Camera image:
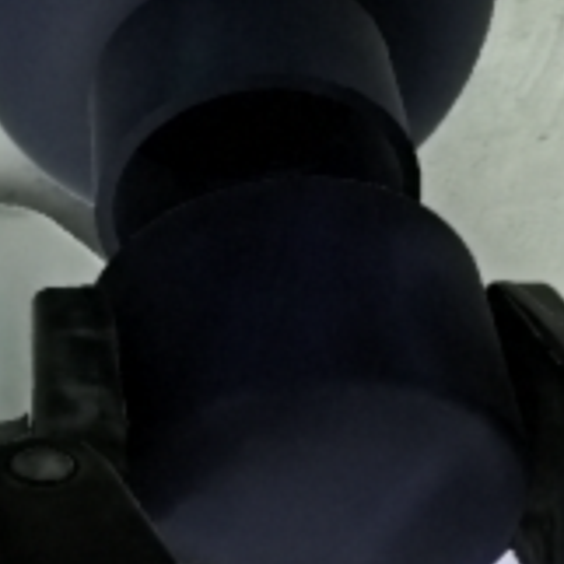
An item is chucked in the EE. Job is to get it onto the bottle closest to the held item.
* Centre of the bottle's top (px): (256, 206)
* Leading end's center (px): (278, 317)
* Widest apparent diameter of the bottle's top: 327 px
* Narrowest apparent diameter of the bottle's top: 244 px
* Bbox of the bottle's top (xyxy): [95, 73, 420, 322]
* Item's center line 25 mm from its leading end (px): (309, 504)
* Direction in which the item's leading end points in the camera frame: [0.01, -0.74, 0.68]
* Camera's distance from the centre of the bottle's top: 18.5 cm
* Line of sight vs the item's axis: 48°
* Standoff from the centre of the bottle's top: 14 mm
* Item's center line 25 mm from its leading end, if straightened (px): (308, 495)
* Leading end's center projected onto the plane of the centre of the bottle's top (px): (264, 232)
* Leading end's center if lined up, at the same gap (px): (270, 292)
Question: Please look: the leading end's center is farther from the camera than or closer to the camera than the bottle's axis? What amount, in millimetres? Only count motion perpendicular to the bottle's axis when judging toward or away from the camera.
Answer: Farther, 4 mm
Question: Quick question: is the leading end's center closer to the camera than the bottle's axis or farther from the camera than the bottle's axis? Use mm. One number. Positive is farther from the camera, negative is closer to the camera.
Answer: +4
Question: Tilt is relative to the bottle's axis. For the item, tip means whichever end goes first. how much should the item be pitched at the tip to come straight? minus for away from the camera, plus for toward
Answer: -3°
